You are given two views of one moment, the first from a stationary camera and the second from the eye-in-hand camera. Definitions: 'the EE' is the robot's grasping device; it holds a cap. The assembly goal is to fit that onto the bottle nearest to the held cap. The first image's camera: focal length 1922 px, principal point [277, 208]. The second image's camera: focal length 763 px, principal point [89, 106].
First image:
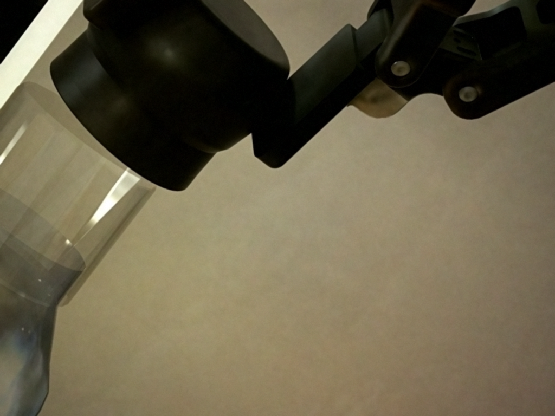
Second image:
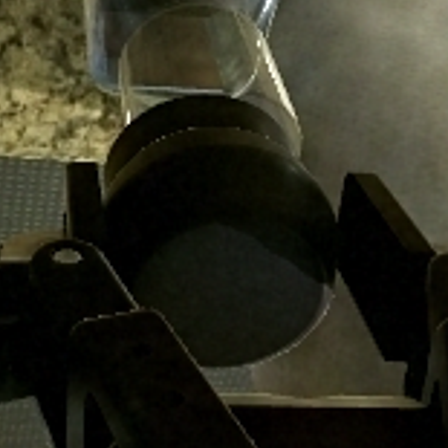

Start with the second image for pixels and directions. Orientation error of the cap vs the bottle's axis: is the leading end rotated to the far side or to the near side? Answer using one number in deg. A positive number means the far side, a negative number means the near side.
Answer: +10
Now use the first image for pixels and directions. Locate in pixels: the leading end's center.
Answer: [119, 125]
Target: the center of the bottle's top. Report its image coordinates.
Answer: [91, 131]
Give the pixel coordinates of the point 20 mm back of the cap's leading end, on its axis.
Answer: [171, 70]
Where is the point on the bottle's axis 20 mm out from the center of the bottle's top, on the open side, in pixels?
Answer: [138, 70]
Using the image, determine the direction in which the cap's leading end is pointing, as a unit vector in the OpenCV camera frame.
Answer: [-0.68, 0.68, 0.26]
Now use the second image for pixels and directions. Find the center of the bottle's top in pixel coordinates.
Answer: [216, 159]
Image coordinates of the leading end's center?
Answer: [198, 177]
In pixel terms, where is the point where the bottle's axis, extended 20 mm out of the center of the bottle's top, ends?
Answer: [231, 218]
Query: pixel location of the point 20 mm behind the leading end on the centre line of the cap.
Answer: [210, 227]
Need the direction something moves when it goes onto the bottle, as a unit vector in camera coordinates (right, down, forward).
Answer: [-0.05, -0.63, 0.77]
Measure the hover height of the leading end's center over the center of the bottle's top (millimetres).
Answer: 5
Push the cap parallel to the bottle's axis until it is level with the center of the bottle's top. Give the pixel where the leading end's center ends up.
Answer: [195, 162]
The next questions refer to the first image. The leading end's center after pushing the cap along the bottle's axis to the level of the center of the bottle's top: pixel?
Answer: [107, 141]
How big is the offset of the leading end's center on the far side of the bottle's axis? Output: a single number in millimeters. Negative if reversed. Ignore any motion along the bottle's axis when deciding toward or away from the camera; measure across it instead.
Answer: +3
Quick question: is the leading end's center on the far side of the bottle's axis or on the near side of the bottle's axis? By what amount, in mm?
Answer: 3 mm to the far side
